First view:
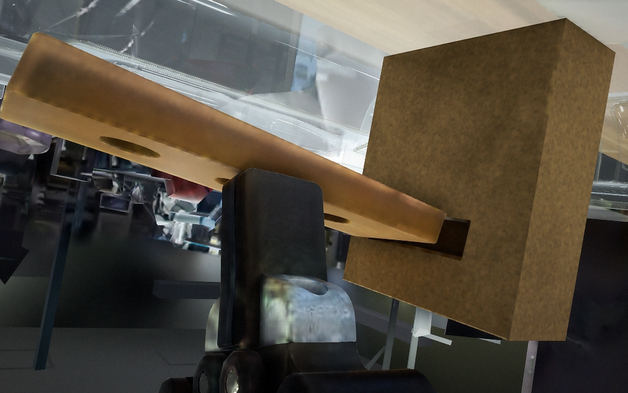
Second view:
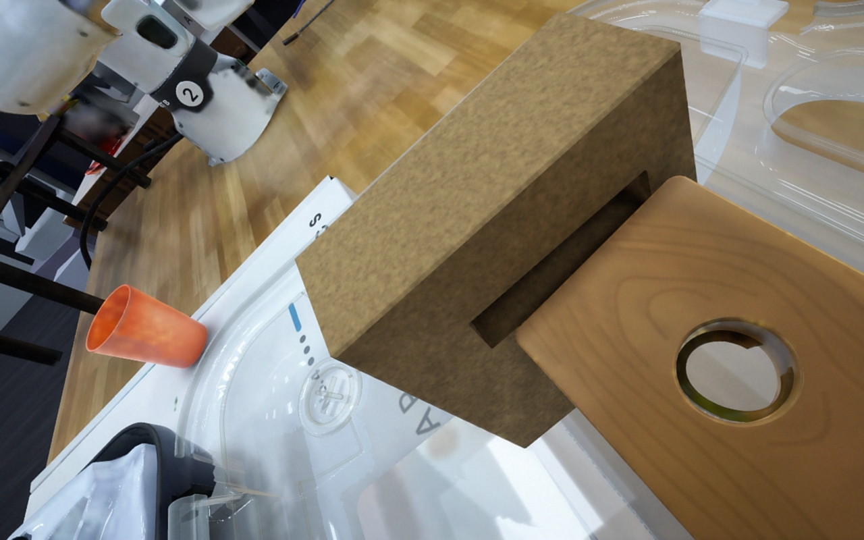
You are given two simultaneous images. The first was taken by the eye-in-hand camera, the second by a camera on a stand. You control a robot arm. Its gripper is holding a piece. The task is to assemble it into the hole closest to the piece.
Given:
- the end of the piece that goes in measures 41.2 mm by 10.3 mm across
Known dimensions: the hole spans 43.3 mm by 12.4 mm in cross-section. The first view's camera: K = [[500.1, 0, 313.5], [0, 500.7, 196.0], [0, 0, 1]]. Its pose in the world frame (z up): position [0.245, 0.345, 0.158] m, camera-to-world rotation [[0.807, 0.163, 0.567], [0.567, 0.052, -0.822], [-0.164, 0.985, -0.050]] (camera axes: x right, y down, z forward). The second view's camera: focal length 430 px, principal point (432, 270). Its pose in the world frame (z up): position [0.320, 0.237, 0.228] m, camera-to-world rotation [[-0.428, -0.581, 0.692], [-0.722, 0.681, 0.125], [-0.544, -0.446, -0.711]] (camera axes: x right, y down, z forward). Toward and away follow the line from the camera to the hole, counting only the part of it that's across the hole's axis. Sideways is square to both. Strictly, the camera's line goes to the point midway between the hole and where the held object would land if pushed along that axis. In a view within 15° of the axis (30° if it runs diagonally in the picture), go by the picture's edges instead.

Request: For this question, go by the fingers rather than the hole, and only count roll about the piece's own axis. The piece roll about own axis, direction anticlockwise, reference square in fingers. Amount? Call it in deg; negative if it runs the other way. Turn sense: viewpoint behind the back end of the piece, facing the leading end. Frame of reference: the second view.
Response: -17
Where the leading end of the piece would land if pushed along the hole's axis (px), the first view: (406, 228)
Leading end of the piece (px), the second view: (587, 264)
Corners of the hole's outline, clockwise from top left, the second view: (464, 326), (646, 168), (656, 208), (492, 349)
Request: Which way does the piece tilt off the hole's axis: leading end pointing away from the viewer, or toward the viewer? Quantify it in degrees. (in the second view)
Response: 9 deg toward
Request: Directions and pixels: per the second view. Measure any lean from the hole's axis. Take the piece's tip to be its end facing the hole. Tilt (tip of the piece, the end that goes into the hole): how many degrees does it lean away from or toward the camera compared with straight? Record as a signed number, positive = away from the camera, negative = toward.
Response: -9°
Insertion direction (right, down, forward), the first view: [0.81, 0.16, 0.57]
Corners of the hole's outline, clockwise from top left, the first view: (374, 205), (470, 220), (463, 261), (367, 238)
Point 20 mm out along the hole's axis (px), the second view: (642, 337)
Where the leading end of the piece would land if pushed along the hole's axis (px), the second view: (576, 255)
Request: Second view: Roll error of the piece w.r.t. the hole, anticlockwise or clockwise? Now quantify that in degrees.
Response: 5 deg anticlockwise
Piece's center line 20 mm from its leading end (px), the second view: (680, 338)
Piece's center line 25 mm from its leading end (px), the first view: (342, 204)
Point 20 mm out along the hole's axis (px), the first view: (368, 222)
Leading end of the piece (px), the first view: (400, 227)
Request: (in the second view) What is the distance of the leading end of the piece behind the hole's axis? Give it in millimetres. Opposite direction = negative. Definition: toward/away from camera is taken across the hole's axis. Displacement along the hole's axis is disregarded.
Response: 0.8
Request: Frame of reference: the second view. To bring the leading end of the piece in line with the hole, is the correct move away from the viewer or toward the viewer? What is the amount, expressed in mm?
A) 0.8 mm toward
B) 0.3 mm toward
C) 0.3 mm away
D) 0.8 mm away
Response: A
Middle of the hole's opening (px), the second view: (563, 265)
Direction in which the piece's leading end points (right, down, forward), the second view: [-0.54, -0.61, 0.59]
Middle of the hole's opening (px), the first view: (413, 230)
